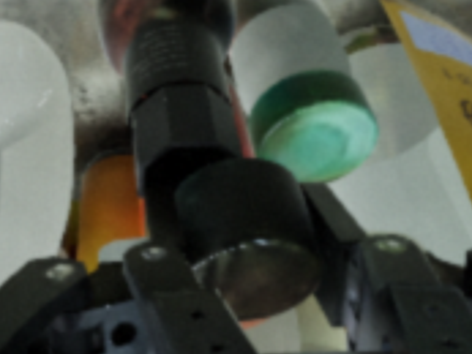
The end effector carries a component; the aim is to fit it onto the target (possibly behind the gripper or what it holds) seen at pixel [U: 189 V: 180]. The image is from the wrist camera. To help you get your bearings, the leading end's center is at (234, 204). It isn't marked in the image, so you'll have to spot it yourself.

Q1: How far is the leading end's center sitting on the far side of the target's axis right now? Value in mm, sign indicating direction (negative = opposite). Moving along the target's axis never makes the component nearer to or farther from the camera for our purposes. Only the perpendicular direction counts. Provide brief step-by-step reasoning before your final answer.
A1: Leading end at (234, 204), target at (189, 180)
Gap along the axis ≈ 4.5 mm
Pushed straight on, it lands at (231, 191)
Its miss has a component of 18.9 px further from the camera
Scale that way ≈ 2.55 px/mm
Offset = 18.9 / 2.55 = 7.4 mm
=> +7.4

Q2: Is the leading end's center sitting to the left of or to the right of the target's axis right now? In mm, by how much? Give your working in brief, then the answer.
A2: Leading end at (234, 204), target at (189, 180)
Gap along the axis ≈ 4.5 mm
Pushed straight on, it lands at (231, 191)
Its miss has a component of 38.8 px to the right
Scale that way ≈ 3.88 px/mm
Offset = 38.8 / 3.88 = 10.0 mm
=> right, 10.0 mm
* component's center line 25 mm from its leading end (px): (251, 283)
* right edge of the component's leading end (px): (301, 192)
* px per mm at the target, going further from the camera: 2.6
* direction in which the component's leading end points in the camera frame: [-0.03, -0.75, 0.67]
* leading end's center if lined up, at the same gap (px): (191, 193)
